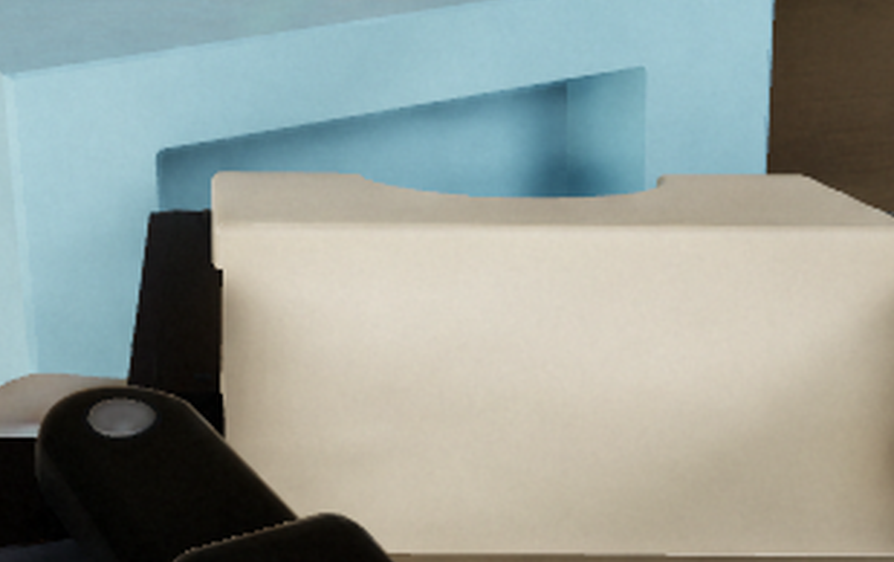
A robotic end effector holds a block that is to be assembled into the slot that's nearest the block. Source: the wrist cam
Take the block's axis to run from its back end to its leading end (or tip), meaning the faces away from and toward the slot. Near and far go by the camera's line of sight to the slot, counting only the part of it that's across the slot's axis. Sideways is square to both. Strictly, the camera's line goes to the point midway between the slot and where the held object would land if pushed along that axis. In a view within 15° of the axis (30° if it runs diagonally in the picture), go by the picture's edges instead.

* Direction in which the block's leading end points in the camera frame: [-0.01, -0.10, 1.00]
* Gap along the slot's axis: 23.1 mm
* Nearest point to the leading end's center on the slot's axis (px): (518, 304)

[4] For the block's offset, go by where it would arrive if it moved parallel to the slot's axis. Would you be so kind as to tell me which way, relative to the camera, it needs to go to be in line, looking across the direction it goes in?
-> Away from the camera

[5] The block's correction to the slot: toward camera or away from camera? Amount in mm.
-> Away from camera, 0.6 mm.
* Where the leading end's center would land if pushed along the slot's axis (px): (405, 236)
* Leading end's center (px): (506, 312)
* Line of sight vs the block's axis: 17°
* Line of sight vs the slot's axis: 34°

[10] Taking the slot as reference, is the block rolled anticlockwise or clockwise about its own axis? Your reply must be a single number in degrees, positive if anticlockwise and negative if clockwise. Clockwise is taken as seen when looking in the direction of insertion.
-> -5

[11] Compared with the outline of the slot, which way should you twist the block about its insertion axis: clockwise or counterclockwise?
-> Twist it counterclockwise.

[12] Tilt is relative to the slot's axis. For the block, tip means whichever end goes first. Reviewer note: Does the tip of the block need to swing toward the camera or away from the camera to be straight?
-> The tip needs to swing 22° toward the camera.

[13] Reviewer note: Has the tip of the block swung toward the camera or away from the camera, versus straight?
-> The tip has swung 22° away from the camera.
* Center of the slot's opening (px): (415, 229)
